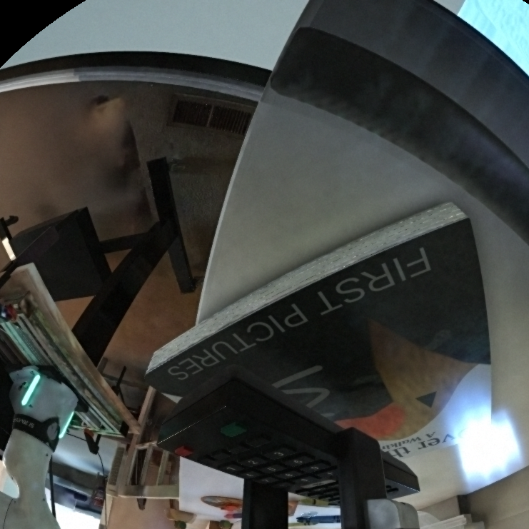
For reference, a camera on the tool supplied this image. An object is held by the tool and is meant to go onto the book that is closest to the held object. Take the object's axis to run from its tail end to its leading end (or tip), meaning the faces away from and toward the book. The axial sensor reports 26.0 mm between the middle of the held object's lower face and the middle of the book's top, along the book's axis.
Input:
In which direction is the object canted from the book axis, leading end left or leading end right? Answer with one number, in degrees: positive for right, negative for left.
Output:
-1

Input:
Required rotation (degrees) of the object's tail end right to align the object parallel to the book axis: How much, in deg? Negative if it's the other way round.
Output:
-1

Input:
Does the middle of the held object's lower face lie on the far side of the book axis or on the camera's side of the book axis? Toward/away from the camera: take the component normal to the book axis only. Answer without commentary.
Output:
Camera's side

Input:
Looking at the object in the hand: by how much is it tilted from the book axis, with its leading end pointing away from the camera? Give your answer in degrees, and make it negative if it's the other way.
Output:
0

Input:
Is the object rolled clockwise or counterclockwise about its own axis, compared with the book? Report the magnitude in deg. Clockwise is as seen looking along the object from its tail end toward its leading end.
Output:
9 deg counterclockwise

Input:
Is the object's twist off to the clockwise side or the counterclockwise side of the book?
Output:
counterclockwise

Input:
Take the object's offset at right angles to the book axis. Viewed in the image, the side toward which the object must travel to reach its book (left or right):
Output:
Right

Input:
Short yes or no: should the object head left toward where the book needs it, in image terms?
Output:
No
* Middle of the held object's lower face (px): (318, 442)
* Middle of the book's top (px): (354, 417)
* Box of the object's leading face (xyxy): [176, 358, 407, 477]
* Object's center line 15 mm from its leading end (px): (319, 473)
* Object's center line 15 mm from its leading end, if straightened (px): (318, 473)
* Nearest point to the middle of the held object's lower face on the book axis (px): (358, 459)
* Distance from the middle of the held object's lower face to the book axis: 32.6 mm
